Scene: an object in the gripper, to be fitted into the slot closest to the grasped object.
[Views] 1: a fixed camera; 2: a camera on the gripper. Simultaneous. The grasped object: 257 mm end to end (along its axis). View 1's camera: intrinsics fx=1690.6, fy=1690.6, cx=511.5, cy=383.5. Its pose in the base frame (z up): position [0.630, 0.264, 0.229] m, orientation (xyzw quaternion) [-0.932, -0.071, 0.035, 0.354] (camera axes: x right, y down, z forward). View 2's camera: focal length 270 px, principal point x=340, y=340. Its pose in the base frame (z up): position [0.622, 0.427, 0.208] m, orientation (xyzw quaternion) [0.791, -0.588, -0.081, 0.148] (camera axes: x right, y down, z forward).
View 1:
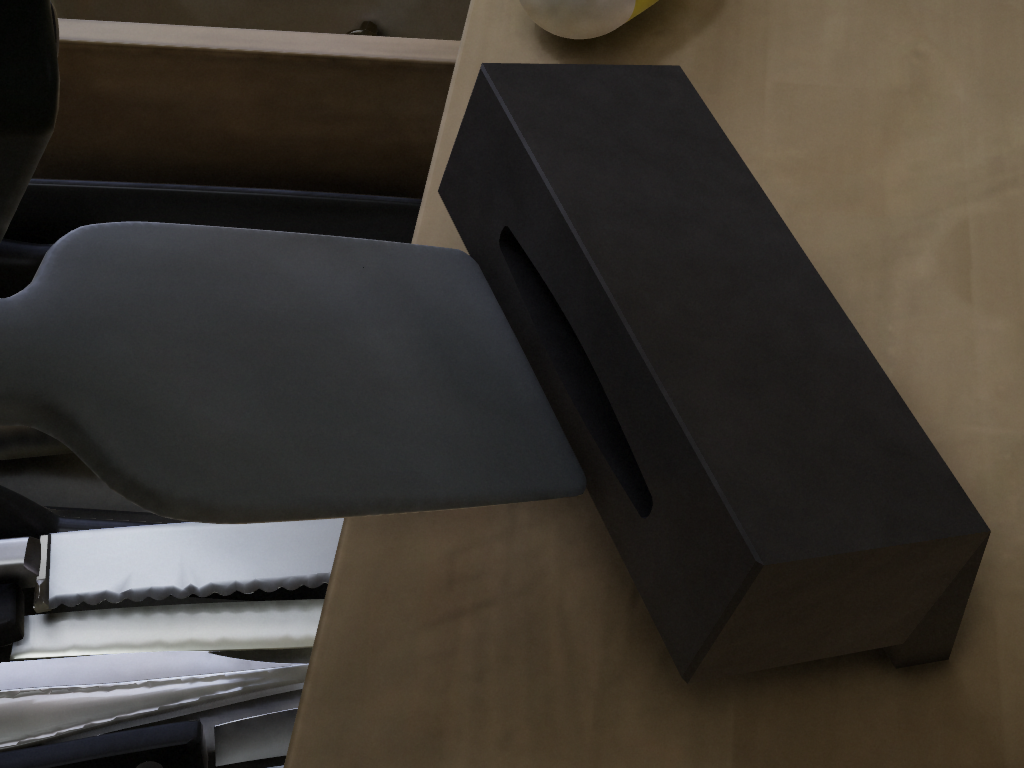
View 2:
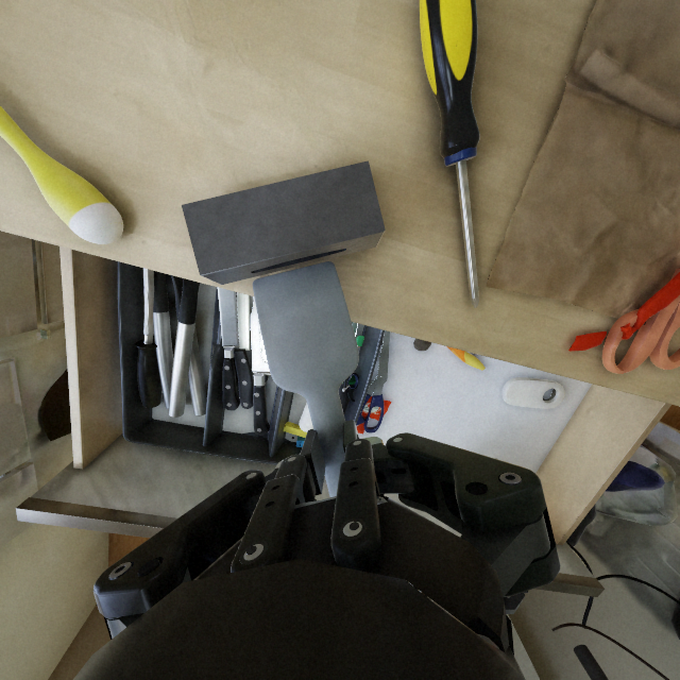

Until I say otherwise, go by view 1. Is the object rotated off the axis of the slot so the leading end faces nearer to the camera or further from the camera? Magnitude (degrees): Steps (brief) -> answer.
If it were straight, the object would be seen about 62° from end-on
It's seen about 58° from end-on
Its back end leans 62 - 58 = 4° nearer to the camera, so its leading end points further from the camera
Answer: further, 4°
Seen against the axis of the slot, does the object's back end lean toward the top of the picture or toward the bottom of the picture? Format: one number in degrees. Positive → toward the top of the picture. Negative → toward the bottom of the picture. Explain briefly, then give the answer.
Leading end at x=529, y=364
50 mm back along its center line: x=237, y=365
If it were straight, that would be at x=229, y=388
The difference has a component of 21.8 px toward the top of the picture
At about 6.85 px/mm, that's 21.8 / 6.85 = 3.2 mm
Its back end leans asin(3.2 / 50) = 4° that way, so its leading end points toward the bottom of the picture
Answer: +4
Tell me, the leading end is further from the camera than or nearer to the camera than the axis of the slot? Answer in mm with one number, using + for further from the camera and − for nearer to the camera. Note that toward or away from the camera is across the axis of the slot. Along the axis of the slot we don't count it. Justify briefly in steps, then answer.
View 1: leading end at x=529, y=364, slot at x=571, y=362
View 2: leading end at x=292, y=269, slot at x=298, y=260
Let g be the gap along the axis, d the offset away from view 1's camera, and s the offset downward in view 1
s ≈ -0.2 mm
In view 1 it looks 6.7 mm out along the axis: 0.87 g + 0.49 d = 6.7
In view 2 it looks -5.6 mm across the axis (right is positive): -0.62 d + 0.79 s = -5.6
Solving: g = 2.8 mm, d = 8.8 mm
Answer: +8.8
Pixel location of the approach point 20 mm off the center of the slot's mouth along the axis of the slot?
x=455, y=371
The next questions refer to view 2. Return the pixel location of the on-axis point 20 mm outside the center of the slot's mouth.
x=306, y=292
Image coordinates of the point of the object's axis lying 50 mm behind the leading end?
x=310, y=344
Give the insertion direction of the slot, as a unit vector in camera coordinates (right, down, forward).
[-0.24, -0.97, -0.03]
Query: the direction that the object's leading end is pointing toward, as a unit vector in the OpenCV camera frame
[-0.25, -0.97, 0.07]
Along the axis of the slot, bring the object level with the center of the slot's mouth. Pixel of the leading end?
x=291, y=265
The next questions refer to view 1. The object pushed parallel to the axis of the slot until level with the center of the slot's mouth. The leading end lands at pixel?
x=544, y=363
